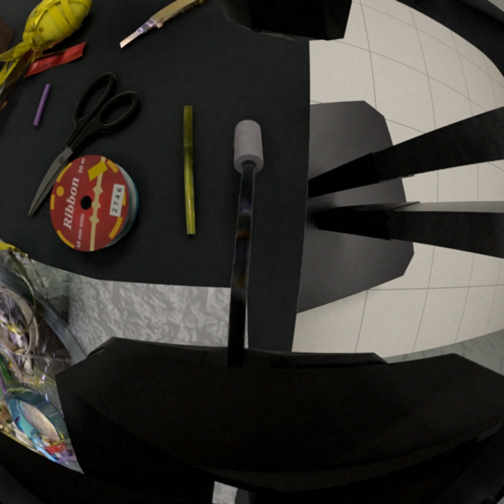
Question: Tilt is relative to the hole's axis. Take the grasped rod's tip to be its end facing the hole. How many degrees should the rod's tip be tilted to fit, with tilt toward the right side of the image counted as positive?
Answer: -4.3°
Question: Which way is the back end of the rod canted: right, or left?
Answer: It's canted left.
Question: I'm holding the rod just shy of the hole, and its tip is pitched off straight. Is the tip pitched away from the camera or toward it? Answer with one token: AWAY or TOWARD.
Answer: TOWARD
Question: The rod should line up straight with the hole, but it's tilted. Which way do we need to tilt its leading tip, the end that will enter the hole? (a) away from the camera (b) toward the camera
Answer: a
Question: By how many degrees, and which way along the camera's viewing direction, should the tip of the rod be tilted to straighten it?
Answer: 3.1° away from the camera
